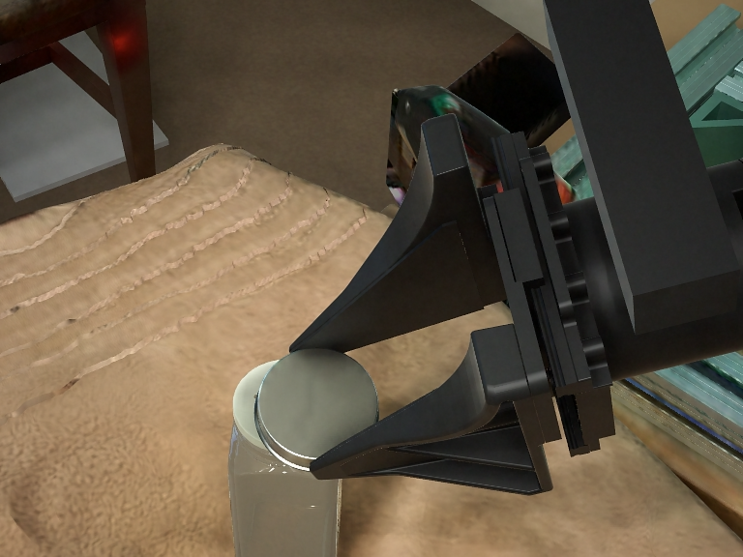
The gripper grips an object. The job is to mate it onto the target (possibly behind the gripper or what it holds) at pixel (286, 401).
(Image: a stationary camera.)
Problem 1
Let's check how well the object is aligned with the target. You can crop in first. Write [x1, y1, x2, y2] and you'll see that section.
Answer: [150, 257, 450, 557]
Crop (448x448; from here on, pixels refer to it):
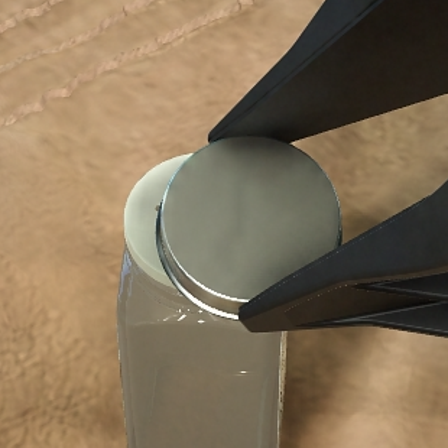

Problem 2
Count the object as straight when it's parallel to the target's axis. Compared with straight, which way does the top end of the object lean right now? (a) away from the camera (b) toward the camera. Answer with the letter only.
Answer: b

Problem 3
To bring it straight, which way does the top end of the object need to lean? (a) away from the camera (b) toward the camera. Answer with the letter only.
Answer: a

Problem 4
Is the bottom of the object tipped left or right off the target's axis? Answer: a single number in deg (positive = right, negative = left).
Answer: -3.0

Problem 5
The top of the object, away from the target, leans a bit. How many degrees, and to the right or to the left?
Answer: 3.0° to the right

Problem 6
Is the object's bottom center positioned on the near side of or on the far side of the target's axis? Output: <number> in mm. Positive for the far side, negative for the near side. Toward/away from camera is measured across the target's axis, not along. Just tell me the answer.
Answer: -12

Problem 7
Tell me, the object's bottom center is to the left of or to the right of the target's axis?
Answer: Right

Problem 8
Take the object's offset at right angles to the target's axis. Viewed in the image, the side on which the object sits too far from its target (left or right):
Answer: Right
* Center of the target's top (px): (203, 215)
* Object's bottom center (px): (249, 233)
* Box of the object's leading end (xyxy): [156, 148, 341, 322]
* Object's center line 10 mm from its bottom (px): (251, 217)
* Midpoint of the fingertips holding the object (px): (228, 236)
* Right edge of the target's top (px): (284, 213)
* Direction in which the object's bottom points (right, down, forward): [-0.09, 0.45, 0.89]
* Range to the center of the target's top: 48.5 cm
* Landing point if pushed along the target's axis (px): (249, 254)
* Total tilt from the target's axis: 13.5 degrees
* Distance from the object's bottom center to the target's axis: 16 mm
